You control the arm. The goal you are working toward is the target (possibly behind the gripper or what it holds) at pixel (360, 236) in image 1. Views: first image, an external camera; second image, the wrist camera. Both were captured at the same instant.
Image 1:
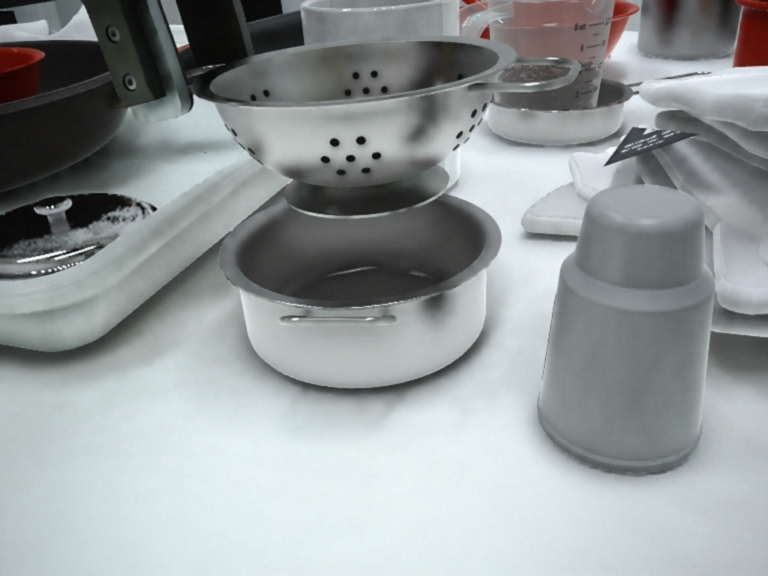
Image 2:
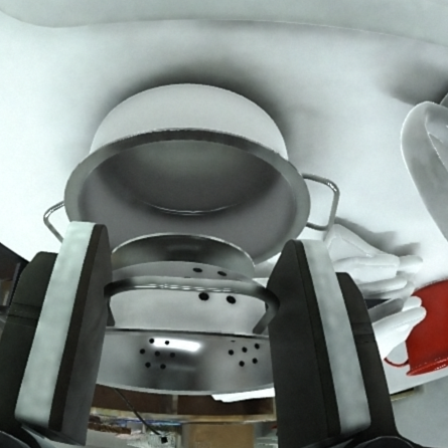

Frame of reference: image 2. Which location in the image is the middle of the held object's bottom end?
(180, 272)
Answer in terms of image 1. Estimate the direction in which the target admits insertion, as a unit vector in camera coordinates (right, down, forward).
[0.06, 0.87, 0.48]
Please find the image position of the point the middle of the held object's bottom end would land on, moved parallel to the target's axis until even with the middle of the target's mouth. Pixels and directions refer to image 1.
(370, 239)
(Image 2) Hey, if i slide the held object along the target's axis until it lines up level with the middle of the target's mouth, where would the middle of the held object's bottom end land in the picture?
(182, 229)
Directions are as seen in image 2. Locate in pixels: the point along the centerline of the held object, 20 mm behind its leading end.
(178, 321)
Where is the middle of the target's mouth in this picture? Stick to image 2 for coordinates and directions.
(186, 223)
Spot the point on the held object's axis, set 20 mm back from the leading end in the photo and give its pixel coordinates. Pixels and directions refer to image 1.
(360, 127)
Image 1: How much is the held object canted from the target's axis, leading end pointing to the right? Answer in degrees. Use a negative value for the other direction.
1.3
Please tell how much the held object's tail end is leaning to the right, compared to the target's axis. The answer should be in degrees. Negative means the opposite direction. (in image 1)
-1.3
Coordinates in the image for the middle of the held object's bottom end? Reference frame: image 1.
(366, 185)
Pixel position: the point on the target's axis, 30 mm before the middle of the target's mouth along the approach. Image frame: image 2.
(183, 291)
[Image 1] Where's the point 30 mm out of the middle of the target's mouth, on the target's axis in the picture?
(353, 155)
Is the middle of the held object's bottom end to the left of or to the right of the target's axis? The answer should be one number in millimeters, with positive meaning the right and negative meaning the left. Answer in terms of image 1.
4
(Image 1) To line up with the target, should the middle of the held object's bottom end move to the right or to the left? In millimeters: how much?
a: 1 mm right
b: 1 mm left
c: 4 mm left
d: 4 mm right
c
